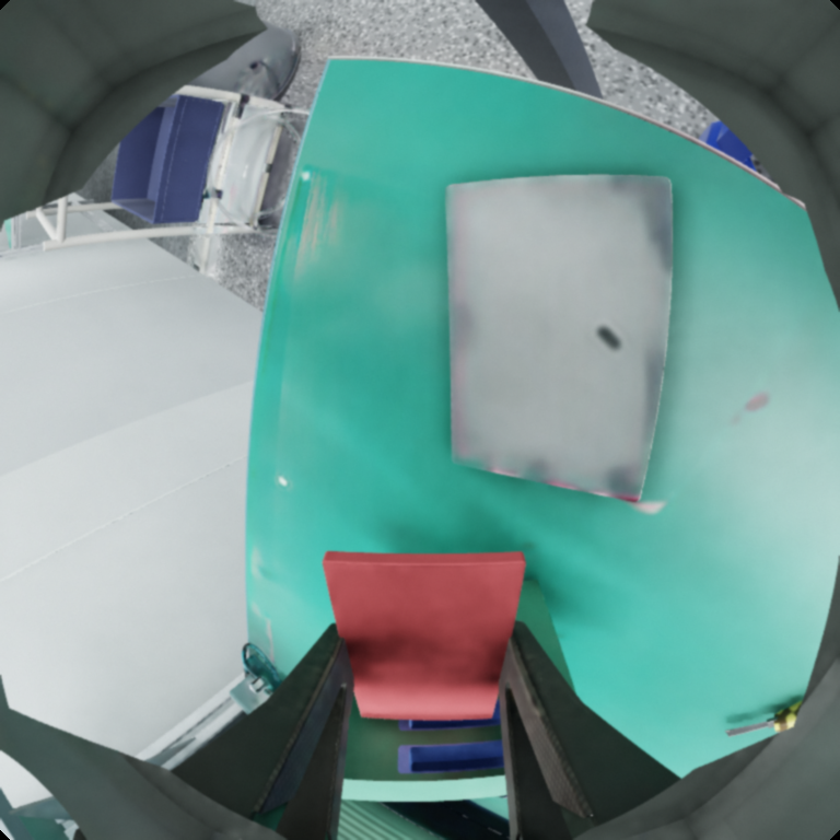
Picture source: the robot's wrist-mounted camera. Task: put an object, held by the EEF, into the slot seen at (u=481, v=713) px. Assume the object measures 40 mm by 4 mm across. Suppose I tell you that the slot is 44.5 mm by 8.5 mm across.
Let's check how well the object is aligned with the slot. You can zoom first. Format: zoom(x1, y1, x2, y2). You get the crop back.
zoom(210, 400, 650, 840)
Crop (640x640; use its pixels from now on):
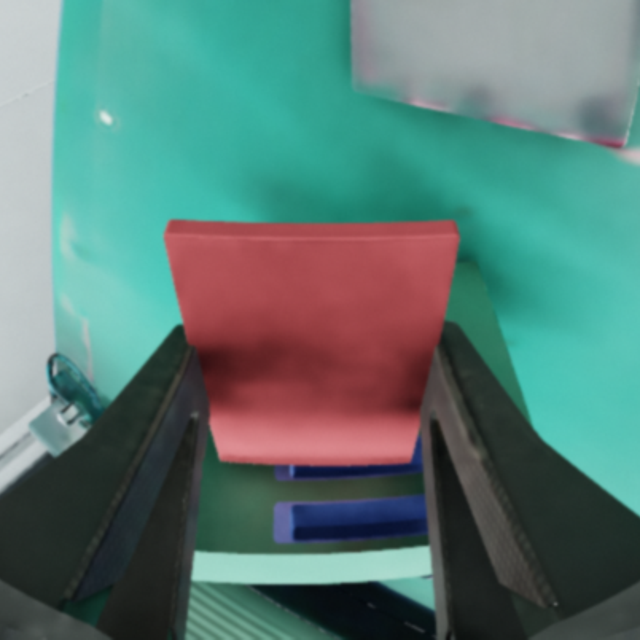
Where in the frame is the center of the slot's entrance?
[395, 456]
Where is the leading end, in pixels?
[315, 458]
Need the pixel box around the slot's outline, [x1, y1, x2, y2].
[290, 428, 500, 478]
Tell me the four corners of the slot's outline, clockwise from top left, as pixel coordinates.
[290, 445], [492, 428], [500, 459], [290, 478]
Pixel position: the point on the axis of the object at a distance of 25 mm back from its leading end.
[313, 400]
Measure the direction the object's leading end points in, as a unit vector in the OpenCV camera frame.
[0.02, 0.93, 0.37]
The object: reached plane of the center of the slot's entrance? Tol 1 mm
yes
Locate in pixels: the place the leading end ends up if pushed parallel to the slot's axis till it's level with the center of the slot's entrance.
[315, 460]
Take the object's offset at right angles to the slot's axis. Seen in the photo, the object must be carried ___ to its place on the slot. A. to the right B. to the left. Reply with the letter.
A
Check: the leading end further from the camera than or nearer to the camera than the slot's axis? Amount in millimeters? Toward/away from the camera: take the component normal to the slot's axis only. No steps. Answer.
2.1 mm nearer
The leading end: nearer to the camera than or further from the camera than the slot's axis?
nearer
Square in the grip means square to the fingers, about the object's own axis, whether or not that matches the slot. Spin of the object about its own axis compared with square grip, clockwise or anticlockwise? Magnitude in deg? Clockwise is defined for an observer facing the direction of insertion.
1° clockwise
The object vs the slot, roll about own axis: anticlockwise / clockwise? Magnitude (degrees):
3° clockwise
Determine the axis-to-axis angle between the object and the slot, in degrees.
0
